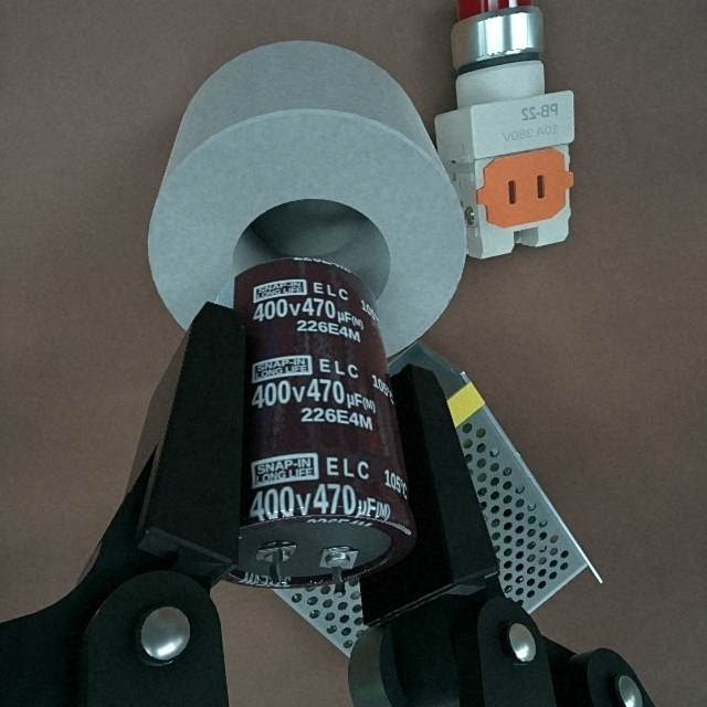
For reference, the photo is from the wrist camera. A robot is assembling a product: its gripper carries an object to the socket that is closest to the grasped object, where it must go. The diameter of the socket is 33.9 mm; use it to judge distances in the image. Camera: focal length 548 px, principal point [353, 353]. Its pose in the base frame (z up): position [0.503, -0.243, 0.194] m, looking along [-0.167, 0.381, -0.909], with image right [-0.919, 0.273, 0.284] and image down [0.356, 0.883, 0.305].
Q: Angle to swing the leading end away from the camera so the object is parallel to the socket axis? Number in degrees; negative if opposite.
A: 7
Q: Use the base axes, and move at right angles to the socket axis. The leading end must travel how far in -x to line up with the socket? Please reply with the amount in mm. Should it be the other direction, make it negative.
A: 3.5
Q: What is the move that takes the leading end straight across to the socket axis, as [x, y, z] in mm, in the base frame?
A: [-3.5, 1.2, 0.6]
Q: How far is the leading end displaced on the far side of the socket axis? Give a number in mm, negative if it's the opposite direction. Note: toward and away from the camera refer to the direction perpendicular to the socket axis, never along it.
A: -0.3
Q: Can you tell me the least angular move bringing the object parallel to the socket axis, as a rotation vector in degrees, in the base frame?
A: [7, -2, -1]
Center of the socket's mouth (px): [312, 270]
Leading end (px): [296, 316]
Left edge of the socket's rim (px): [232, 274]
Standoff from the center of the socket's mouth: 15.1 mm
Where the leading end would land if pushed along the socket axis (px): [294, 270]
